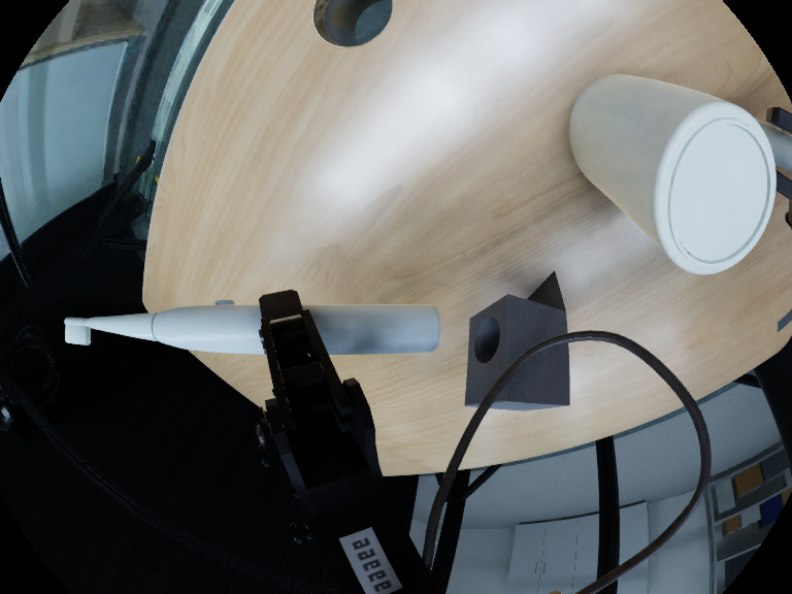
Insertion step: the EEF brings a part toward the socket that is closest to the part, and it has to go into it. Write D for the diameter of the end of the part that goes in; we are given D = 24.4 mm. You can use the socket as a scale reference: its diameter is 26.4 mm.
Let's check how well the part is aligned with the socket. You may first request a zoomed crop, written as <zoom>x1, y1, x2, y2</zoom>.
<zoom>260, 140, 530, 410</zoom>
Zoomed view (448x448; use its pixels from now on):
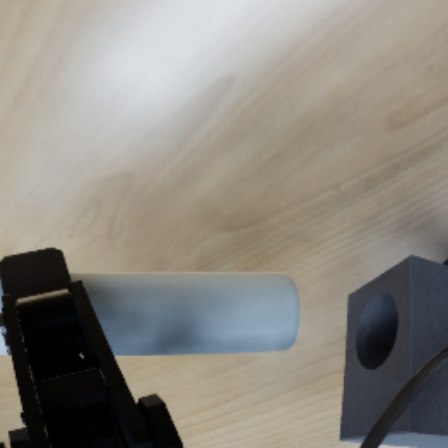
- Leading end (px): (287, 311)
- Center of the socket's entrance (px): (375, 330)
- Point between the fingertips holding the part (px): (36, 295)
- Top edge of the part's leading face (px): (287, 272)
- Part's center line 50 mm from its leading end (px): (122, 314)
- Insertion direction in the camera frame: [0.95, 0.23, 0.21]
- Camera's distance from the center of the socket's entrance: 17.1 cm
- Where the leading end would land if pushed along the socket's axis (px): (377, 330)
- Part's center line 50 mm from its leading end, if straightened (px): (126, 275)
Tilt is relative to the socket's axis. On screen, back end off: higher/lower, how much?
Lower, 13°
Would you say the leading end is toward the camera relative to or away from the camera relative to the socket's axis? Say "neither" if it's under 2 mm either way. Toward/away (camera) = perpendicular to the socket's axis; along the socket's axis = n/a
neither
